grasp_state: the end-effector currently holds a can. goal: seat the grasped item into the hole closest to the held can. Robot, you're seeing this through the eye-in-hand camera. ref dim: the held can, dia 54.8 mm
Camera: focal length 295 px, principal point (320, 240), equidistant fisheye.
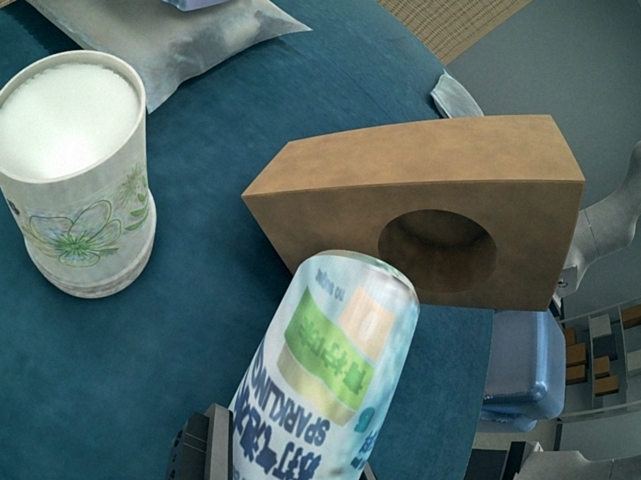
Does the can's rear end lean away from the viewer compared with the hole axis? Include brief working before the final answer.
Leading end at (362, 281)
50 mm back along its center line: (317, 390)
If it were straight, that would be at (318, 389)
The difference has a component of 3.3 px away from the viewer
At about 0.54 px/mm, that's 3.3 / 0.54 = 6.1 mm
Its rear end leans asin(6.1 / 50) = 7° that way, so its leading end points toward the viewer
Answer: Yes
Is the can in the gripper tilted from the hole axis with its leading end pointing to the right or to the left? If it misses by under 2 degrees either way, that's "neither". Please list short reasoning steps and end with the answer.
Leading end at (362, 281)
50 mm back along its center line: (317, 390)
If it were straight, that would be at (318, 389)
The difference has a component of 2.4 px to the left
At about 2.67 px/mm, that's 2.4 / 2.67 = 0.9 mm
Its rear end leans asin(0.9 / 50) = 1° that way, so its leading end points to the right
Answer: neither
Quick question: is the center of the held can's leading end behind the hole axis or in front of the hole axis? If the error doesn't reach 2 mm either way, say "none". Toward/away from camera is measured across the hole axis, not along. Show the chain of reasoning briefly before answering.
Leading end at (362, 281), hole at (436, 257)
Gap along the axis ≈ 18.7 mm
Pushed straight in, it lands at (374, 250)
Its miss has a component of 9.6 px away from the viewer
Scale that way ≈ 1.4 px/mm
Offset = 9.6 / 1.4 = 6.9 mm
Answer: Behind
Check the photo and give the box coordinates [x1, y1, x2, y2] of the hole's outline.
[377, 209, 497, 292]
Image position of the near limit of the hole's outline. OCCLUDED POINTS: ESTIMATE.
(453, 212)
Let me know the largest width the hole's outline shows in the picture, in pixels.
121 px
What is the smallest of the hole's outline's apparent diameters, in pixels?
82 px
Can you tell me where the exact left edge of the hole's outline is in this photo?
(377, 241)
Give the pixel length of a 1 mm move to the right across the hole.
2.2
